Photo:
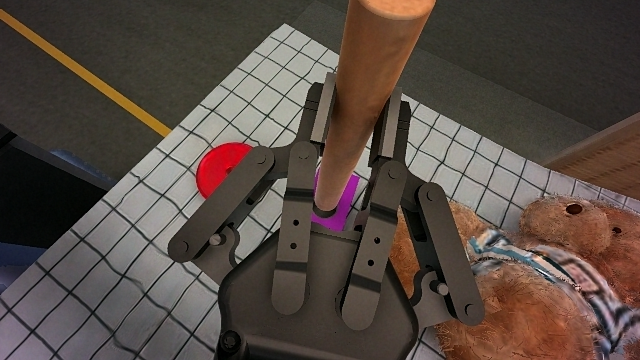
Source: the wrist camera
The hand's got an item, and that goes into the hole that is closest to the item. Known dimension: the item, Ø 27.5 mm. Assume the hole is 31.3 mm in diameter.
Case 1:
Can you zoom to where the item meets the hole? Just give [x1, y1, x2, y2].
[270, 150, 370, 250]
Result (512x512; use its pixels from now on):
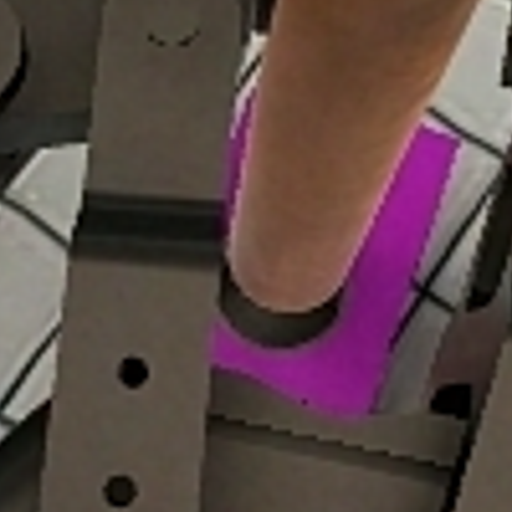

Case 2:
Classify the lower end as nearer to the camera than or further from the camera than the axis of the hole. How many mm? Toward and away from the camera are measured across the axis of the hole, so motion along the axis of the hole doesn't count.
Further, 0.4 mm

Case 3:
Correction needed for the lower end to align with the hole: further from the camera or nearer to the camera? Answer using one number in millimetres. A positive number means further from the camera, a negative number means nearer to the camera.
-0.4
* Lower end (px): (287, 255)
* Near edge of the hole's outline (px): (262, 345)
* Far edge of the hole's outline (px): (295, 225)
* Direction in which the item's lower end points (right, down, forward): [-0.07, 0.36, 0.93]
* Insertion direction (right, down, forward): [-0.06, 0.37, 0.93]
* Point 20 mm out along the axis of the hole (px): (286, 260)
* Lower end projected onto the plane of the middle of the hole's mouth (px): (280, 283)
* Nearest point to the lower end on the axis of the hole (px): (287, 256)
